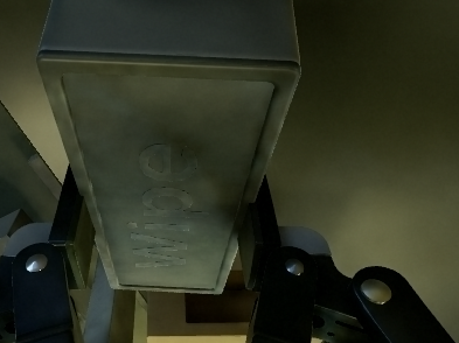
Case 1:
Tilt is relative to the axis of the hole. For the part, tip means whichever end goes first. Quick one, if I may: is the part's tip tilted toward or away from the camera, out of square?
Away
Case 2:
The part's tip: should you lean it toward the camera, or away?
toward
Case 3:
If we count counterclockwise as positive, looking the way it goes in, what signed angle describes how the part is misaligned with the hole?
-3°
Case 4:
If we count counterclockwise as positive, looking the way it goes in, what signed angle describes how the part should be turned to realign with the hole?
3°
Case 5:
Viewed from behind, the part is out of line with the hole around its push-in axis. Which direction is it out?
Clockwise
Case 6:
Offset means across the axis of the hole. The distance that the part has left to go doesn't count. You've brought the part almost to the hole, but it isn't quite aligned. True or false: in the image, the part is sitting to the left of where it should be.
True
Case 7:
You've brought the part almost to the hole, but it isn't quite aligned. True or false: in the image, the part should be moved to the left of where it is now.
False
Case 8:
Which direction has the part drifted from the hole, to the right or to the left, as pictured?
It has drifted to the left.
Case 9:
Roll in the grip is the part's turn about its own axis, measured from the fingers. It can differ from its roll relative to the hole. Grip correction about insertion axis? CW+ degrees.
-3°
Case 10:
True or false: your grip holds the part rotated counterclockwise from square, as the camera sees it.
False
